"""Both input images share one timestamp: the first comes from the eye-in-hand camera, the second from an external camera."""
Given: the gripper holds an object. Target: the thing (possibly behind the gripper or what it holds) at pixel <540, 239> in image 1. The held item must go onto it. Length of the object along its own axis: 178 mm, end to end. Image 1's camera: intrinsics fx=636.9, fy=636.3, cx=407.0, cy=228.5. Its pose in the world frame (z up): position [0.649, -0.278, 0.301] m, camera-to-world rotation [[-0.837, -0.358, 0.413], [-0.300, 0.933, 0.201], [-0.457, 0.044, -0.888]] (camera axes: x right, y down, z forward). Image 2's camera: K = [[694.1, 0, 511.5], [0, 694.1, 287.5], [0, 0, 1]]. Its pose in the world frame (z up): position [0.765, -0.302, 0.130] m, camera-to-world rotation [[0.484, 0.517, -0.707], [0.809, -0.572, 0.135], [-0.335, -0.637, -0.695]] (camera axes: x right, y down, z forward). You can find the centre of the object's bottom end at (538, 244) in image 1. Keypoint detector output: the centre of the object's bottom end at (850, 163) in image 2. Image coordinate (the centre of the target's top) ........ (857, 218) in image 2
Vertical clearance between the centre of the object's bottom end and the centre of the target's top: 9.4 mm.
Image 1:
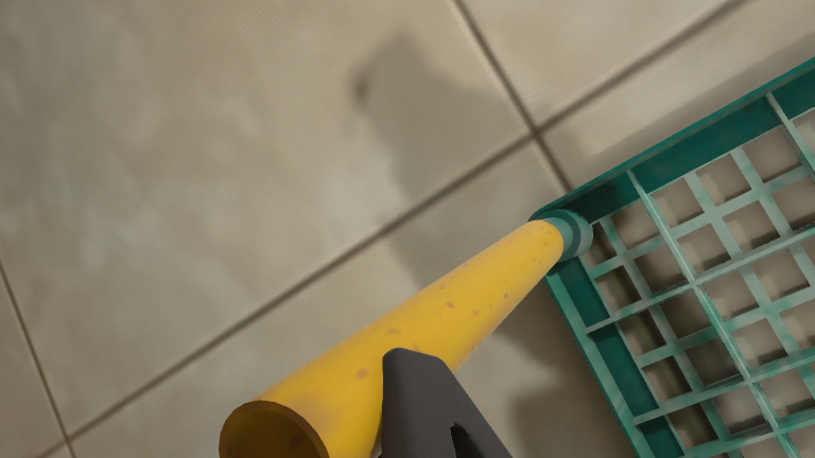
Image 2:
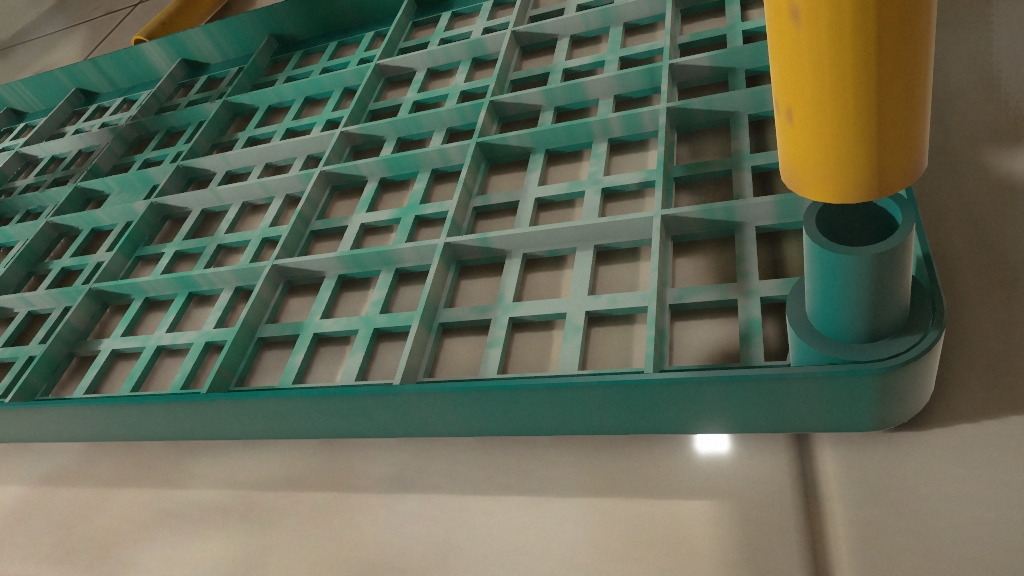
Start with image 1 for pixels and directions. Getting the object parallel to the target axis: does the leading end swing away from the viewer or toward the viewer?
Toward
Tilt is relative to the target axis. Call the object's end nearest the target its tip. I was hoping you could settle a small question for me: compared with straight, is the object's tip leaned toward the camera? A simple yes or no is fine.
No
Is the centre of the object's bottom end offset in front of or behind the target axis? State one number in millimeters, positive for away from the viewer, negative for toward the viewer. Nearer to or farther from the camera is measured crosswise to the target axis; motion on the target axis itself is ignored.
-1
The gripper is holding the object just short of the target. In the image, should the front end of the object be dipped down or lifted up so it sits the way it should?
down
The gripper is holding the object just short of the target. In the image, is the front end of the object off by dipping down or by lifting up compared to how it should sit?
up
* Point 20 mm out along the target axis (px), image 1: (526, 242)
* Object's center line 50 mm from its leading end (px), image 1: (505, 271)
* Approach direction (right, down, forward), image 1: [0.46, -0.04, 0.89]
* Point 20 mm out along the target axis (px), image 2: (859, 112)
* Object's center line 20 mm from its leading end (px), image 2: (848, 34)
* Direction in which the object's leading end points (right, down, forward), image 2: [0.31, 0.73, 0.61]
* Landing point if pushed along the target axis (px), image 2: (850, 208)
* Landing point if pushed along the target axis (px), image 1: (544, 243)
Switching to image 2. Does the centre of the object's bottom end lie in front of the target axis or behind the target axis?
Behind
